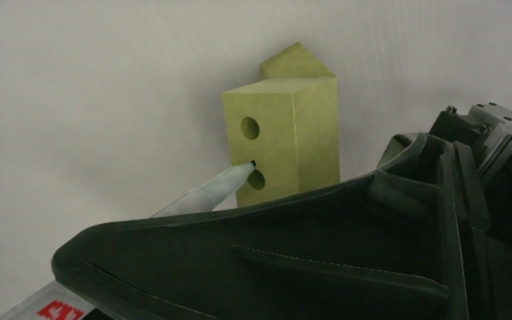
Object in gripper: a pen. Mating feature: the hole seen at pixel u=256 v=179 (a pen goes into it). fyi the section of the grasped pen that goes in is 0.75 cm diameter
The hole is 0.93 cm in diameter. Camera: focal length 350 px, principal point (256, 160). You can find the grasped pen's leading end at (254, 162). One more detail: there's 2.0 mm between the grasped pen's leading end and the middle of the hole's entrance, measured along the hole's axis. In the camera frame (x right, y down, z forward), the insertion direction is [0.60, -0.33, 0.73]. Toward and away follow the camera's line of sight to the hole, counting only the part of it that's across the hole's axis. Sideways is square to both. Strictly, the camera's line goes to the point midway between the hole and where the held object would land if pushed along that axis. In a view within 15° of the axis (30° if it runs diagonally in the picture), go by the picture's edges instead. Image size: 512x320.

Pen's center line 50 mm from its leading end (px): (162, 229)
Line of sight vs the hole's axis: 45°
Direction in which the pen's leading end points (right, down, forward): [0.52, -0.37, 0.77]
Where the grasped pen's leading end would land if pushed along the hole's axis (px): (257, 161)
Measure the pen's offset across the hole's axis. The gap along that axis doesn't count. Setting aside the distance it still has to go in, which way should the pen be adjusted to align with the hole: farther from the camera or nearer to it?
Farther
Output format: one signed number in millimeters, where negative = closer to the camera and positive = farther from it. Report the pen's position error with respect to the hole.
-6
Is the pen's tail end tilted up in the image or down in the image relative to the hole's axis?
Down
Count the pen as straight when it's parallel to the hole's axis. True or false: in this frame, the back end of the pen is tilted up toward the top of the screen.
False
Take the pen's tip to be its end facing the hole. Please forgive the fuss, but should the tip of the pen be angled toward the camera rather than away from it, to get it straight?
Yes
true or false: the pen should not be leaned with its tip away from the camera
true
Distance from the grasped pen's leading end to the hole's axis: 9 mm
